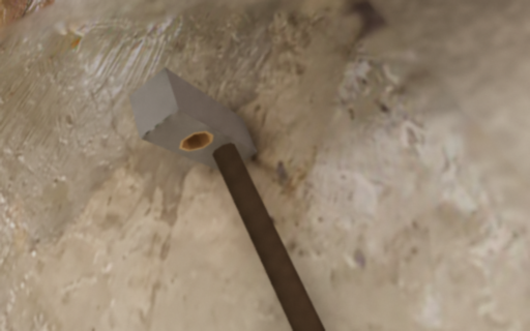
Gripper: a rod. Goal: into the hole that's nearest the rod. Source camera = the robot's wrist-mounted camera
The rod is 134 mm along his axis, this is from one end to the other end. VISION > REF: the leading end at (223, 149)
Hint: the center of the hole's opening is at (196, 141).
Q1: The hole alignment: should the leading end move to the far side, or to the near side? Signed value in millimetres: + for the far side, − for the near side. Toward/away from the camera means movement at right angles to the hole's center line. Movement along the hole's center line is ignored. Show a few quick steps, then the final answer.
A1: Leading end at (223, 149), hole at (196, 141)
Gap along the axis ≈ 13.0 mm
Pushed straight in, it lands at (215, 128)
Its miss has a component of 6.6 px to the near side
Scale that way ≈ 1.12 px/mm
Offset = 6.6 / 1.12 = 5.9 mm
Answer: 5.9
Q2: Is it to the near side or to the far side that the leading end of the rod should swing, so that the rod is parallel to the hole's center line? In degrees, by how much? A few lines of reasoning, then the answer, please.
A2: If it were straight, the rod would be seen about 59° from end-on
It's seen about 67° from end-on
Its back end leans 67 - 59 = 8° to the far side, so its leading end points to the near side
Answer: 8 degrees to the far side
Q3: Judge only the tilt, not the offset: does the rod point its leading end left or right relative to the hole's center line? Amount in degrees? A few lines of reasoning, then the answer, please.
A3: Leading end at (223, 149)
50 mm back along its center line: (268, 243)
If it were straight, that would be at (258, 243)
The difference has a component of 9.5 px right
At about 2.31 px/mm, that's 9.5 / 2.31 = 4.1 mm
Its back end leans asin(4.1 / 50) = 5° that way, so its leading end points left
Answer: 5 degrees left
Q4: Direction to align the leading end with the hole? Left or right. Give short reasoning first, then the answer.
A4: Leading end at (223, 149), hole at (196, 141)
Gap along the axis ≈ 13.0 mm
Pushed straight in, it lands at (215, 128)
Its miss has a component of 22.6 px right
Scale that way ≈ 2.0 px/mm
Offset = 22.6 / 2.0 = 11.3 mm
Answer: Left
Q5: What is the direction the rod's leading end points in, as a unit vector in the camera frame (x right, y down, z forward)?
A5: [-0.43, -0.85, 0.31]
